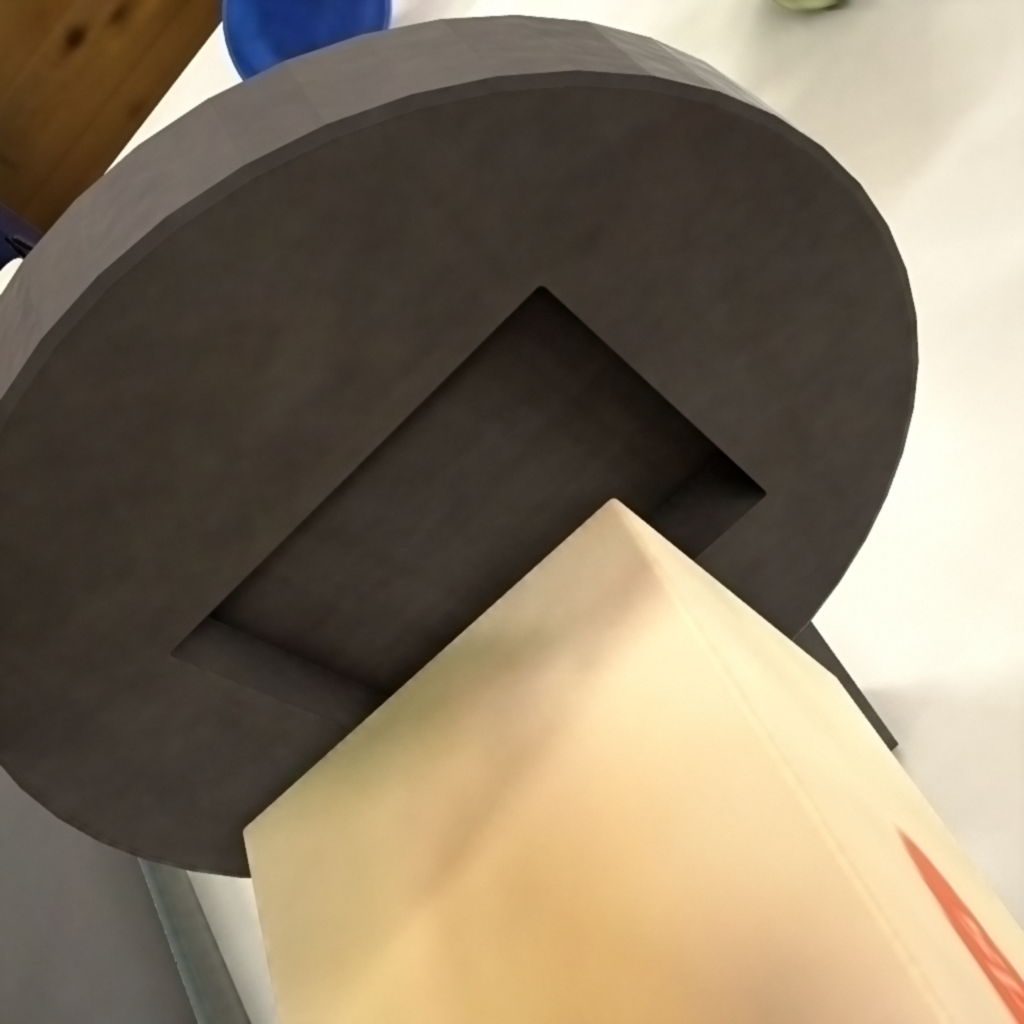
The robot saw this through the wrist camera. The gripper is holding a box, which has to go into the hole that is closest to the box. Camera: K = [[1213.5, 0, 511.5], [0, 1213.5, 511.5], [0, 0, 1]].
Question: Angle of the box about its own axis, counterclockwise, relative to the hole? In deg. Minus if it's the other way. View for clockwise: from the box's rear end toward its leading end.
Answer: 0
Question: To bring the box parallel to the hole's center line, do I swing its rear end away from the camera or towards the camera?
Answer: Away
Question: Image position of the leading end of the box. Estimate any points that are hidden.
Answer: (556, 747)
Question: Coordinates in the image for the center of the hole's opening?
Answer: (491, 567)
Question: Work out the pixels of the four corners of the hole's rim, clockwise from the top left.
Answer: (167, 655), (541, 283), (768, 493), (456, 771)
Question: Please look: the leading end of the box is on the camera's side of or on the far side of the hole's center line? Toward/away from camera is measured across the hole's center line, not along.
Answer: Far side
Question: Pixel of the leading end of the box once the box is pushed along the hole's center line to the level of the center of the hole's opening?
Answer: (505, 651)
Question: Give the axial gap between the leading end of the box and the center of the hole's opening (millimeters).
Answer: 19.5
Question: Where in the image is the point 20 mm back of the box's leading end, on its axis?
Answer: (609, 860)
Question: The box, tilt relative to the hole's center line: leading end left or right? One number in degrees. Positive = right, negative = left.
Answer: 3
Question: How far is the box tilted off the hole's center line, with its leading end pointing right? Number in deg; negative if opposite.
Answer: 3
